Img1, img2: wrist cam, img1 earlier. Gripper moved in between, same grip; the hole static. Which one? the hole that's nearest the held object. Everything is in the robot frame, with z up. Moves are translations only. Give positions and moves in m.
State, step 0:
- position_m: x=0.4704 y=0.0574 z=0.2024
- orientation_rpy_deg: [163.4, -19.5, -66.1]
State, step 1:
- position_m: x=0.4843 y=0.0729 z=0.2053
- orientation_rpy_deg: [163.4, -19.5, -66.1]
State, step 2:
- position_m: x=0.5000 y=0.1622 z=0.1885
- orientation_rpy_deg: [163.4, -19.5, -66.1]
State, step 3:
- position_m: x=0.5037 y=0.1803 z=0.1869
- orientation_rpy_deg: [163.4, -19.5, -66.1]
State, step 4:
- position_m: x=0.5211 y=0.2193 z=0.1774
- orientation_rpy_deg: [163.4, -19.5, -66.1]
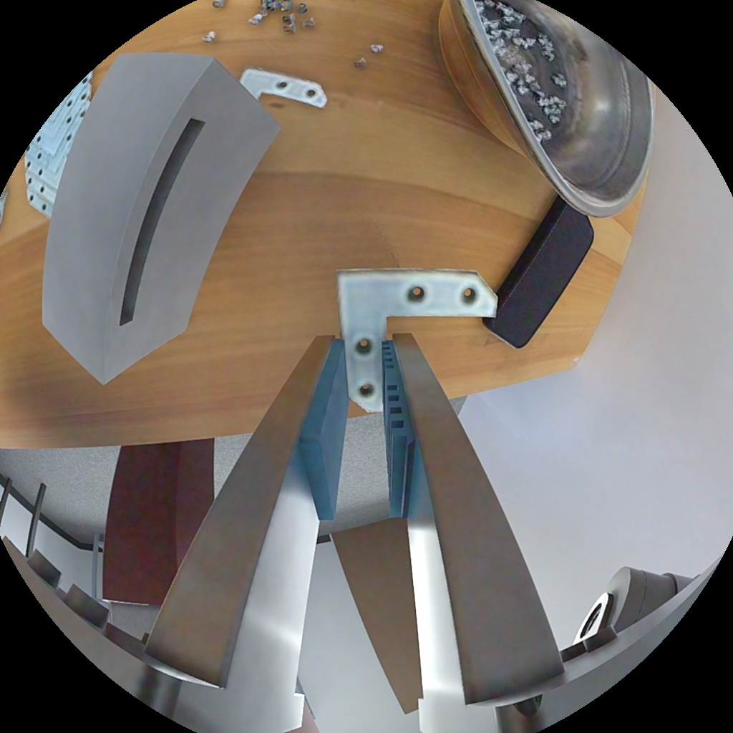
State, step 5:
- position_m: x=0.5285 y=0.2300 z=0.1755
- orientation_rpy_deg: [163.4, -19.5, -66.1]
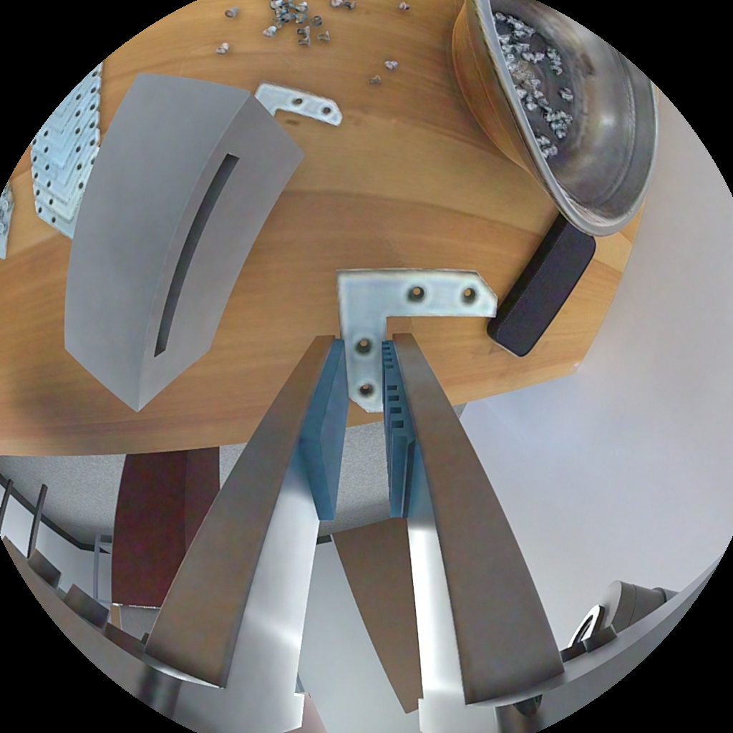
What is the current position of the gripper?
x=0.5285 y=0.2300 z=0.1755
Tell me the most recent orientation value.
[163.4, -19.5, -66.1]
